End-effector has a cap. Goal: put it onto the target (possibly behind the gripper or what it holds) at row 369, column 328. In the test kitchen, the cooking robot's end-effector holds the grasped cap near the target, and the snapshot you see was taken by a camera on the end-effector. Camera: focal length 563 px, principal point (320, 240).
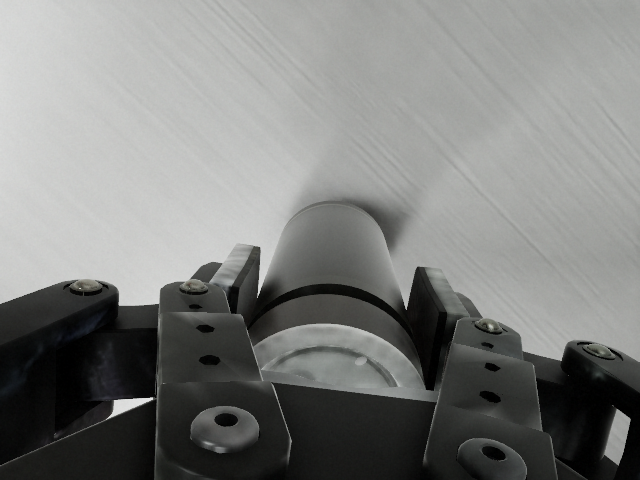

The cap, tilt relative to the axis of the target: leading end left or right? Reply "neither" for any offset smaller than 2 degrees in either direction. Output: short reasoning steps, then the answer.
Leading end at (327, 378)
10 mm back along its center line: (325, 407)
If it were straight, that would be at (326, 403)
The difference has a component of 0.6 px left
At about 5.02 px/mm, that's 0.6 / 5.02 = 0.1 mm
Its rear end leans asin(0.1 / 10) = 1° that way, so its leading end points right
Answer: neither
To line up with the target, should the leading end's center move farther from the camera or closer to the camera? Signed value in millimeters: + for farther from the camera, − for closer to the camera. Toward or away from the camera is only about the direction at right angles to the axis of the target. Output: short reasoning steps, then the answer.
Leading end at (327, 378), target at (328, 369)
Gap along the axis ≈ 3.0 mm
Pushed straight on, it lands at (327, 371)
Its miss has a component of 2.1 px farther from the camera
Scale that way ≈ 4.09 px/mm
Offset = 2.1 / 4.09 = 0.5 mm
Answer: -0.5
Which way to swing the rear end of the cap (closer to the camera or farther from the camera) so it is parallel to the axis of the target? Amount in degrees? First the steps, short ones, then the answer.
Leading end at (327, 378)
10 mm back along its center line: (325, 407)
If it were straight, that would be at (326, 403)
The difference has a component of 4.5 px farther from the camera
At about 4.47 px/mm, that's 4.5 / 4.47 = 1.0 mm
Its rear end leans asin(1.0 / 10) = 6° that way, so its leading end points closer to the camera
Answer: Closer, 6 degrees
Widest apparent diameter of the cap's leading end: 187 px
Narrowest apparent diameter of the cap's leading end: 157 px
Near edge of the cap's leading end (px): (329, 294)
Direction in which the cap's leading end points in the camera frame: [0.04, -0.36, 0.93]
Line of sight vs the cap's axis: 35 degrees
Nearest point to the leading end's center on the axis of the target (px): (328, 376)
